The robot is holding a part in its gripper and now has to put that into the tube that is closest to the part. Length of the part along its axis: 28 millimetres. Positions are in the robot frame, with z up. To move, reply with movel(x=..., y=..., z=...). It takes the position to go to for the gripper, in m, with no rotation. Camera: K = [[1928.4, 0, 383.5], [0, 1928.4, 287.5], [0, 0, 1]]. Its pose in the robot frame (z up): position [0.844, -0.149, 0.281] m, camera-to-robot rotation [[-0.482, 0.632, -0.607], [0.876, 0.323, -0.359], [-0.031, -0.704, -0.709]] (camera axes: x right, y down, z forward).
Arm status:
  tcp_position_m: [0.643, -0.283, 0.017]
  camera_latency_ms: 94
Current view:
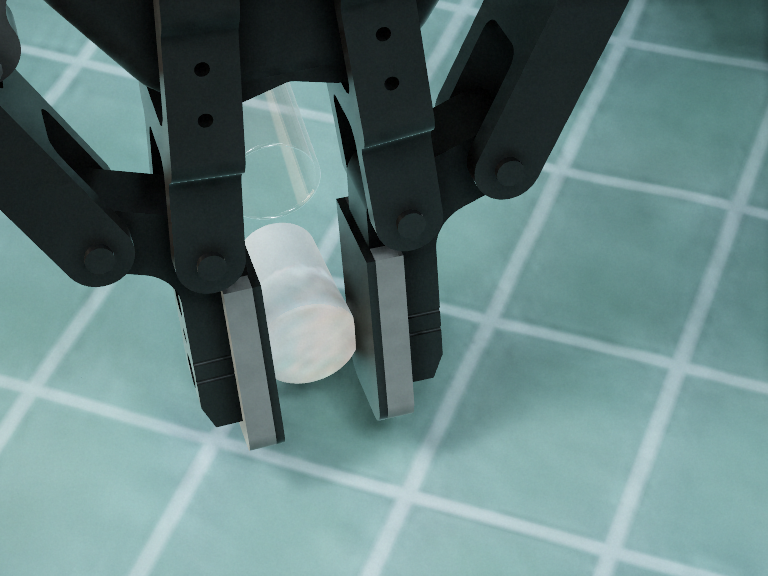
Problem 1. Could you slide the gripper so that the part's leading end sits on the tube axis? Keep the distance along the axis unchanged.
movel(x=0.642, y=-0.282, z=0.027)
